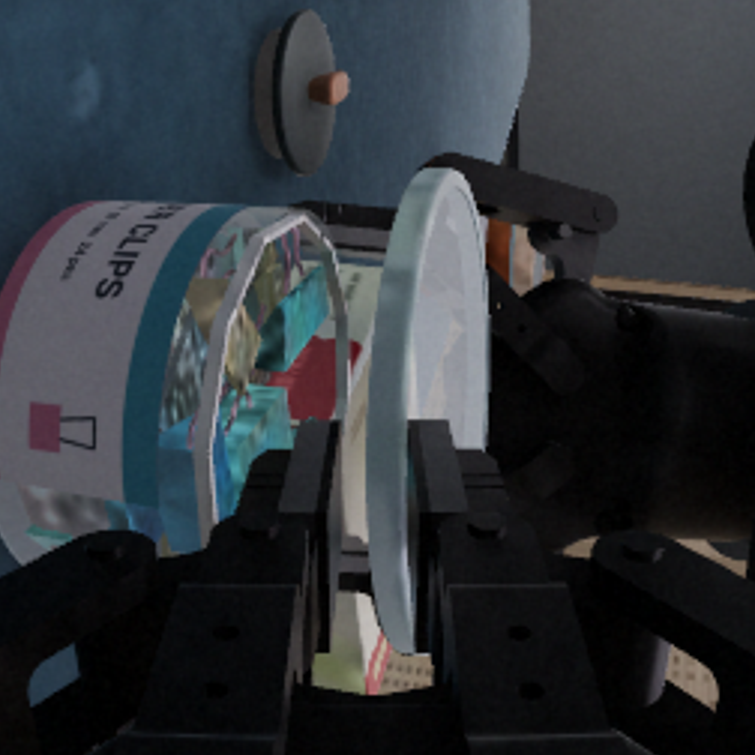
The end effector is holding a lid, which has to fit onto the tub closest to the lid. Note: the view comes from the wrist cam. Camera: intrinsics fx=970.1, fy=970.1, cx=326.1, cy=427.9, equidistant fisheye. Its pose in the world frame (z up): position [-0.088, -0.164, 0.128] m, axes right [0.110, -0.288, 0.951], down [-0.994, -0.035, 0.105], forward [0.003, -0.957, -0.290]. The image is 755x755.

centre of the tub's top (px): (293, 420)
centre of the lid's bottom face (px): (428, 411)
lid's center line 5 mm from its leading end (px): (451, 412)
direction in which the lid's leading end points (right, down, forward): [-0.95, -0.05, 0.30]
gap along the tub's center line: 33.5 mm
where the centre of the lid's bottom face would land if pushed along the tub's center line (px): (279, 396)
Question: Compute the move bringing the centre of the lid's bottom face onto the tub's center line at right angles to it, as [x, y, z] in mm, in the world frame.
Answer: [-5.0, -11.2, 0.0]
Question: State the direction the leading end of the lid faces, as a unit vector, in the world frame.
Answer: [-0.05, -0.01, -1.00]
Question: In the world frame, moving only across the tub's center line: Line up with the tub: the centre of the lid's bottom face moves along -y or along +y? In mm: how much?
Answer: -y, 11.2 mm
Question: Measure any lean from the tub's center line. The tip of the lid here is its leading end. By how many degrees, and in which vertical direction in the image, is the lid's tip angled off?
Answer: 3° down
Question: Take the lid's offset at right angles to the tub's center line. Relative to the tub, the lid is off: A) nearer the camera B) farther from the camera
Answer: A
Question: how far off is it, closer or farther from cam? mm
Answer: closer, 11.1 mm
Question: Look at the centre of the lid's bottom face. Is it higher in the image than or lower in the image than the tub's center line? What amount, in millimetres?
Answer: higher, 5.2 mm
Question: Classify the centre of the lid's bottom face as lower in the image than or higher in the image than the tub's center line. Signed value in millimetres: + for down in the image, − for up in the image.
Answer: -5.2
